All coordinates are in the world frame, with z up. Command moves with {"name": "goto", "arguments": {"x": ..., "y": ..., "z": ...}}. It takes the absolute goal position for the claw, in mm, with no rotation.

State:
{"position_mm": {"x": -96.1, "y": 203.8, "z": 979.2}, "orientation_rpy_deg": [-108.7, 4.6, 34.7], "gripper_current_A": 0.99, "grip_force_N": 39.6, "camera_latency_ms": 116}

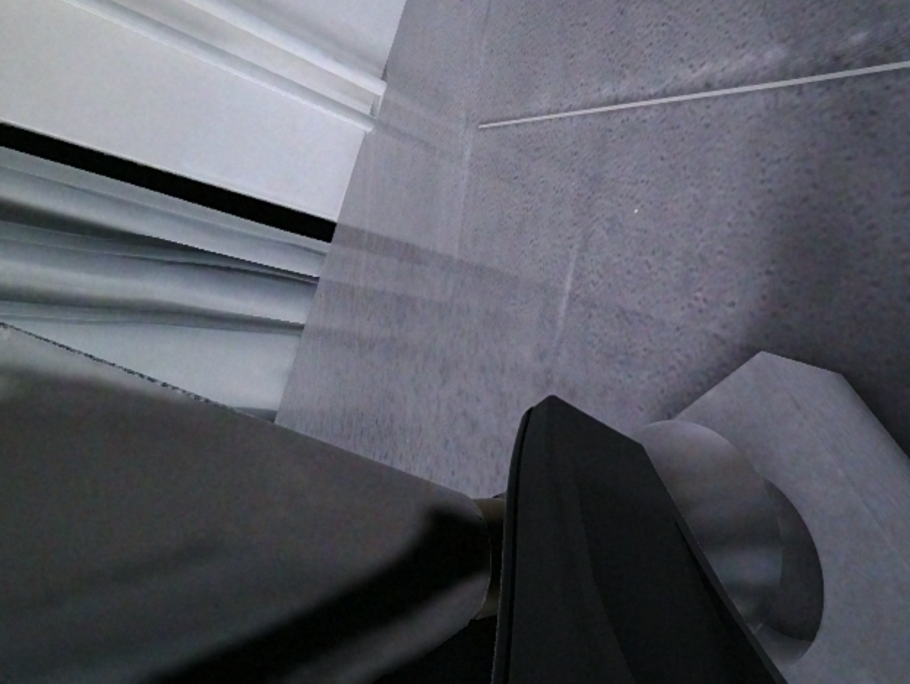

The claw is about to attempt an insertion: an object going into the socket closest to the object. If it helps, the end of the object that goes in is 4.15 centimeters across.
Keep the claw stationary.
{"name": "goto", "arguments": {"x": -96.1, "y": 203.8, "z": 979.2}}

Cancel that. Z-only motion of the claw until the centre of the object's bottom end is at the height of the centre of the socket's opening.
{"name": "goto", "arguments": {"x": -96.1, "y": 203.8, "z": 950.9}}
